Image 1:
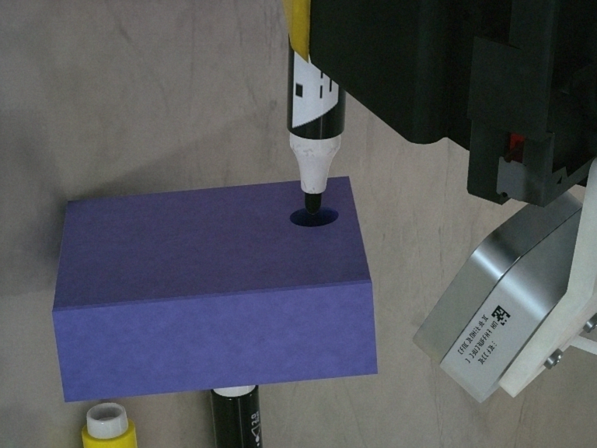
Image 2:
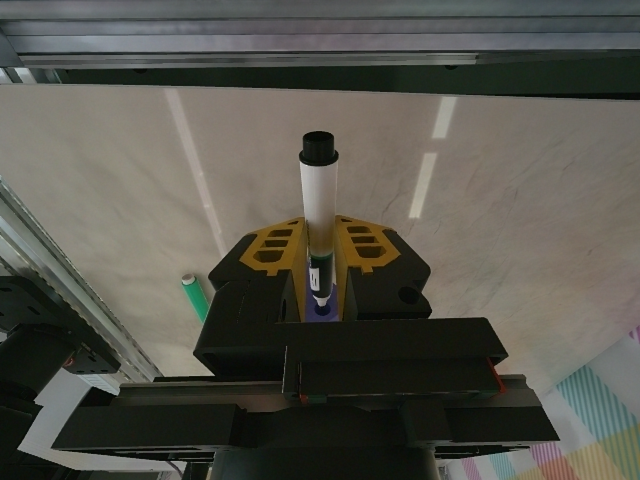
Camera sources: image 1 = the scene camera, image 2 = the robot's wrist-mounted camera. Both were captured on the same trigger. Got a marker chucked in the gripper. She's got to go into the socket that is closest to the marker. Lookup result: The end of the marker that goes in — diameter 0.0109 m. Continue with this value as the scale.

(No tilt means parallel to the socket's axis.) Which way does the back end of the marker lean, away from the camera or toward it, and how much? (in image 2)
Toward the camera, 8 degrees.

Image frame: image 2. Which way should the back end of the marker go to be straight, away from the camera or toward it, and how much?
Away from the camera, 8 degrees.

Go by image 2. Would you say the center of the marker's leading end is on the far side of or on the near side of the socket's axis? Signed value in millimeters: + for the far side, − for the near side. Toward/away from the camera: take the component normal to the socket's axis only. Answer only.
0.2

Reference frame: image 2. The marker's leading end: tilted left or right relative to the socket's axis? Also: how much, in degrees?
right, 1°

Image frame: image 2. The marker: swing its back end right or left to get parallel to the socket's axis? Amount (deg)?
right, 1°
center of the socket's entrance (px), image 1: (314, 216)
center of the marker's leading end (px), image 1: (312, 213)
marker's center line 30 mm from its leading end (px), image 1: (316, 112)
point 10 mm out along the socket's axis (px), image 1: (311, 182)
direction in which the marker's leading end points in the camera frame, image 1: [-0.03, 0.87, 0.49]
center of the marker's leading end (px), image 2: (322, 307)
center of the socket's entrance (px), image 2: (322, 308)
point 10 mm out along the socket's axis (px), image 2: (322, 300)
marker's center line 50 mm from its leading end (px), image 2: (321, 268)
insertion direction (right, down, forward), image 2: [0.00, 0.81, 0.59]
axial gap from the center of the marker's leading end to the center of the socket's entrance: 0.9 mm
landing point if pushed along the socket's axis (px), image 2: (322, 308)
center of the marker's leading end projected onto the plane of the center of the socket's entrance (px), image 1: (312, 216)
